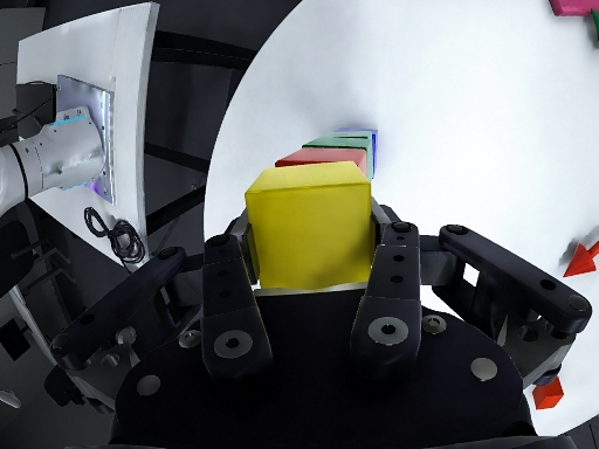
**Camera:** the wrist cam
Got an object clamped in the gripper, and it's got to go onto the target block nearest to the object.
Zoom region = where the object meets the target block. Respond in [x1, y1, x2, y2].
[210, 140, 380, 310]
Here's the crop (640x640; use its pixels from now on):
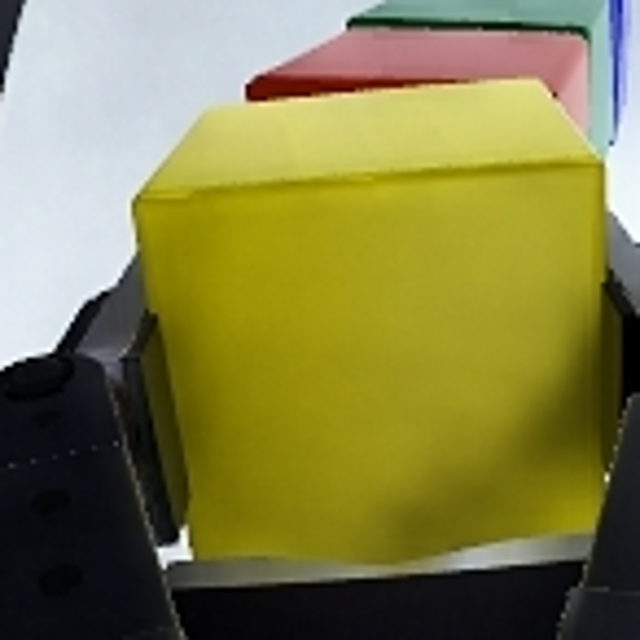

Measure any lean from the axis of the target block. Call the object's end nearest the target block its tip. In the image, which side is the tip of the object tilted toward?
Left

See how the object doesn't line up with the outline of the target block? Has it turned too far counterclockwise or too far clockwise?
counterclockwise
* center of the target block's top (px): (397, 232)
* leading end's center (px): (384, 252)
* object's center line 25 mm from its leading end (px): (387, 315)
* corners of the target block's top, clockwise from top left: (240, 77), (555, 86), (548, 386), (263, 356)
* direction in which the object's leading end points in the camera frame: [0.03, -0.38, 0.92]
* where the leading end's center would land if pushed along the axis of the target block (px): (400, 231)
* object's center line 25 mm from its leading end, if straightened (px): (331, 320)
